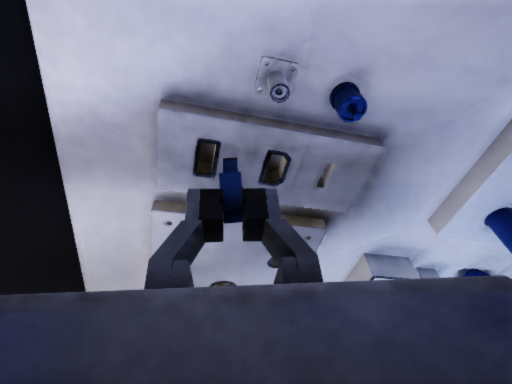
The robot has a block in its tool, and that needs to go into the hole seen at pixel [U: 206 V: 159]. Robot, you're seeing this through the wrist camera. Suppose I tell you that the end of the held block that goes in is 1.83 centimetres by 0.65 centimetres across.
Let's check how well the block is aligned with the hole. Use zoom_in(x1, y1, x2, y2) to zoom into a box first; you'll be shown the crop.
zoom_in(160, 110, 290, 240)
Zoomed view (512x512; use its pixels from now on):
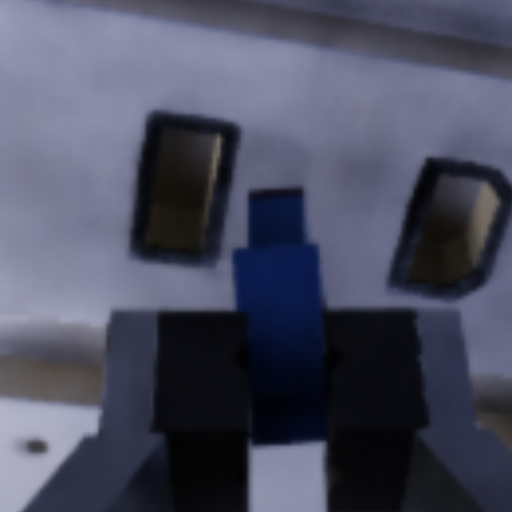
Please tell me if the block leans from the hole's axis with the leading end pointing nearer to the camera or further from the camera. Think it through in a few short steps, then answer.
If it were straight, the block would be seen about 37° from end-on
It's seen about 47° from end-on
Its tail end leans 47 - 37 = 10° further from the camera, so its leading end points nearer to the camera
Answer: nearer
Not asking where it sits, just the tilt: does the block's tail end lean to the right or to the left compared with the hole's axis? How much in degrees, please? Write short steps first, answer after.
Leading end at (284, 242)
20 mm back along its center line: (286, 372)
If it were straight, that would be at (286, 353)
The difference has a component of 1.8 px to the right
At about 9.03 px/mm, that's 1.8 / 9.03 = 0.2 mm
Its tail end leans asin(0.2 / 20) = 1° that way, so its leading end points to the left
Answer: right, 1°
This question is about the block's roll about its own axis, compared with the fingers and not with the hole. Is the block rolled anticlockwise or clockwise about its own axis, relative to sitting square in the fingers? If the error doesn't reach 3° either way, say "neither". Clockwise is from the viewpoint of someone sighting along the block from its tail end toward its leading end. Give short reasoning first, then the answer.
Across its leading end, its midline runs from (257, 244) to (310, 240)
Square in the fingers, that would run from (257, 242) to (310, 242)
So it's rolled about 7° anticlockwise
Answer: anticlockwise
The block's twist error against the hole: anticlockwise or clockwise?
The twist error is anticlockwise.
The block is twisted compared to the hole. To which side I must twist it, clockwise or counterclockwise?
Clockwise
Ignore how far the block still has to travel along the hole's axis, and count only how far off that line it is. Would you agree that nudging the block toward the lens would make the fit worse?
Yes
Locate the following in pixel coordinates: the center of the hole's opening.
(182, 193)
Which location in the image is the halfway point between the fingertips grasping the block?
(285, 333)
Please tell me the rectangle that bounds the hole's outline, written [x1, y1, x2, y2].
[144, 126, 223, 255]
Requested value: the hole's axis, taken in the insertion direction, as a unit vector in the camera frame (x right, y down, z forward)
[-0.07, -0.66, 0.75]
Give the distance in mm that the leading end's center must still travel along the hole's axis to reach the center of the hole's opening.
13.4 mm
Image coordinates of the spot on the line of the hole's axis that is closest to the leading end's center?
(177, 257)
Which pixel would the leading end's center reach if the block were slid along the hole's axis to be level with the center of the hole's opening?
(282, 179)
